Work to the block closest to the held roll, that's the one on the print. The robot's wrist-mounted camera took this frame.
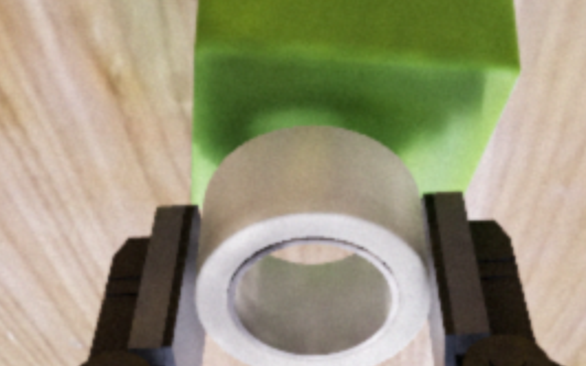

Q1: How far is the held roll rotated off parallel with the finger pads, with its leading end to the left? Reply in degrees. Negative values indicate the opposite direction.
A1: 0

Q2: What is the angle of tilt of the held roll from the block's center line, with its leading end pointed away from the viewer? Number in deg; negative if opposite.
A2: 20

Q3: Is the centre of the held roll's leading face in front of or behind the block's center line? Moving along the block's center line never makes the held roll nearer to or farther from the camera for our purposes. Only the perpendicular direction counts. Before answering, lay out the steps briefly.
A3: Leading end at [312, 211], block at [340, 149]
Gap along the axis ≈ 11.7 mm
Pushed straight on, it lands at [312, 156]
Its miss has a component of 7.7 px away from the viewer
Scale that way ≈ 2.89 px/mm
Offset = 7.7 / 2.89 = 2.7 mm
Final answer: Behind

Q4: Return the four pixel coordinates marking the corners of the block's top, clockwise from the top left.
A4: [193, 48], [525, 72], [453, 227], [189, 210]

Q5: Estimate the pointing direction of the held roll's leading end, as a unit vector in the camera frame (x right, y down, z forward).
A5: [-0.01, -0.66, 0.75]

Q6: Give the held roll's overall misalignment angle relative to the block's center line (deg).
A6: 20 degrees
